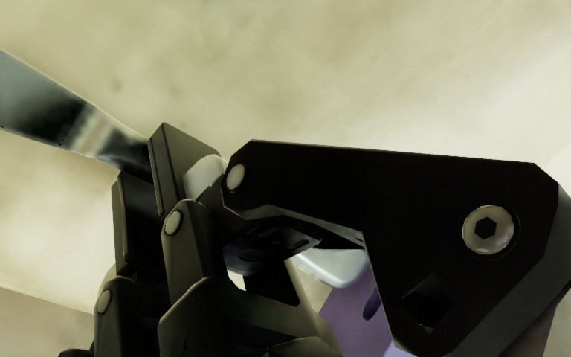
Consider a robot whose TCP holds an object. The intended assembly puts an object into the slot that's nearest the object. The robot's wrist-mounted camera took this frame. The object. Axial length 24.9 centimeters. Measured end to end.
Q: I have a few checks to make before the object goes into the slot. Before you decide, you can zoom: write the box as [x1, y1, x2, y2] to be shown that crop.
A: [290, 207, 440, 357]
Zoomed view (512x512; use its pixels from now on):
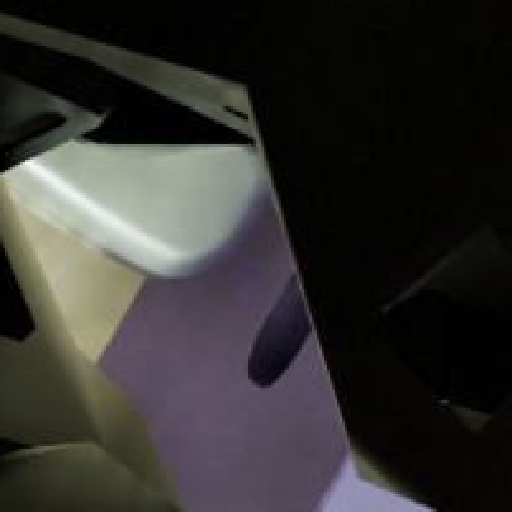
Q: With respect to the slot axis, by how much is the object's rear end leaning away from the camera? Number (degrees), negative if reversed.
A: -2
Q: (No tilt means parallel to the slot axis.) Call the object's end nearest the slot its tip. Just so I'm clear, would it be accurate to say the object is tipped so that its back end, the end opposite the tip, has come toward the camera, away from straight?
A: Yes
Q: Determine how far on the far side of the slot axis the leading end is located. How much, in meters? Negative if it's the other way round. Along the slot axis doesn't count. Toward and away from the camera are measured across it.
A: 0.004
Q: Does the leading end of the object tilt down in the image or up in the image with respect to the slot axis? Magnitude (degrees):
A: Up, 1°
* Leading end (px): (253, 212)
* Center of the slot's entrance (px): (306, 294)
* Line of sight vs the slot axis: 40°
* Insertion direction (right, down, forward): [0.71, 0.43, 0.55]
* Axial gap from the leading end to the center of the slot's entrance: 0.010 m
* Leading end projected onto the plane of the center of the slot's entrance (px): (304, 239)
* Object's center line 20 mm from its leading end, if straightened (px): (147, 157)
